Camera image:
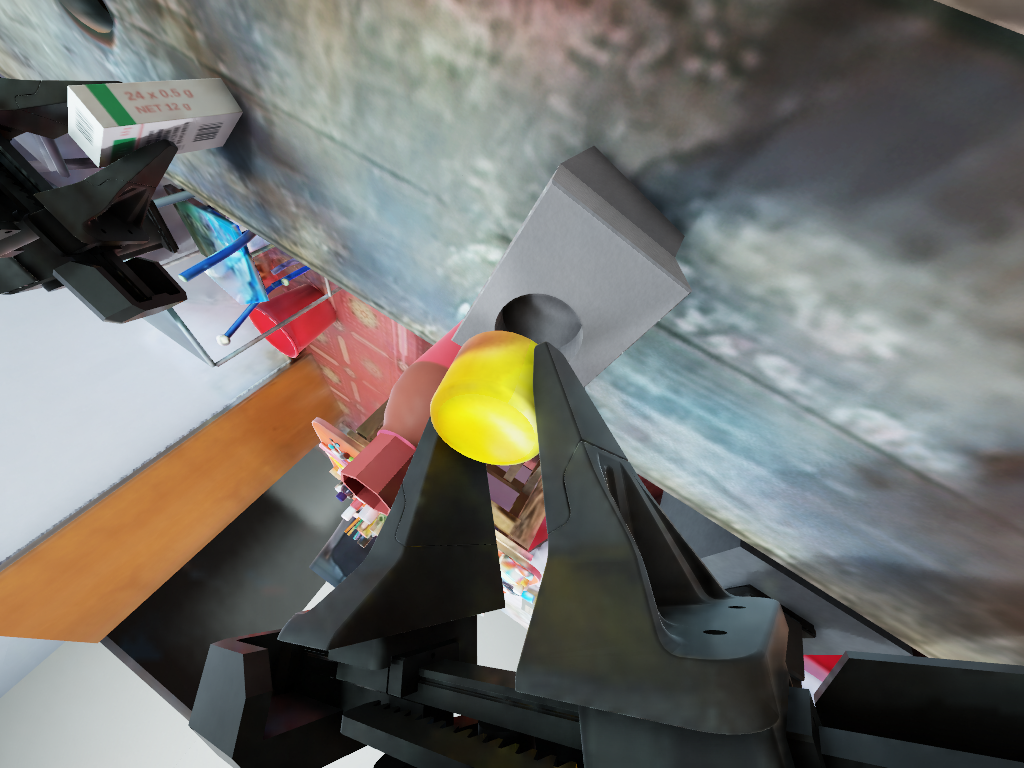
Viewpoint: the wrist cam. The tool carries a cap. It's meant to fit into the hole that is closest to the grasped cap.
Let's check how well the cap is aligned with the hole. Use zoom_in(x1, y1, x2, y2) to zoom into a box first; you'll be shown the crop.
zoom_in(410, 220, 640, 450)
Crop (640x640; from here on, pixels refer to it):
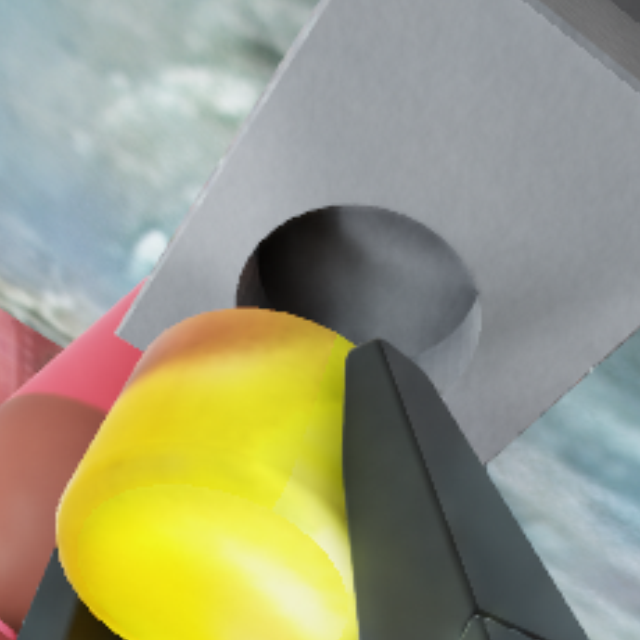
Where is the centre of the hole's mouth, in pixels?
[355, 320]
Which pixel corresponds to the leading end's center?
[271, 420]
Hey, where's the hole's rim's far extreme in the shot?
[327, 414]
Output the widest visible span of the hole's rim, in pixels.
247
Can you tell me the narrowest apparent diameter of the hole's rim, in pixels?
212
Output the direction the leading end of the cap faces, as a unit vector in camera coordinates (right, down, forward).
[0.22, -0.66, 0.72]
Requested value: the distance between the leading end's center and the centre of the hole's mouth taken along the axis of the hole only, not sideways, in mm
28
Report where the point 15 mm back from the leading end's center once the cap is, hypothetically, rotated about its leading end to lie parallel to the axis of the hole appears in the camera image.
[245, 504]
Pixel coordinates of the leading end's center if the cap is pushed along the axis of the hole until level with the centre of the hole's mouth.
[309, 301]
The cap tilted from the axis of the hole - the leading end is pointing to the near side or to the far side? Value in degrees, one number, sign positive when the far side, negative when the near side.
-3
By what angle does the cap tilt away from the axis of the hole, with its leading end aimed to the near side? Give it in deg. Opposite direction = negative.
3
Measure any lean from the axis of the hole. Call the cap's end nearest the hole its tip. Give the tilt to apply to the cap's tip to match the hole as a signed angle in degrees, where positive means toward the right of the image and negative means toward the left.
-2°
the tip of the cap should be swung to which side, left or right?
left
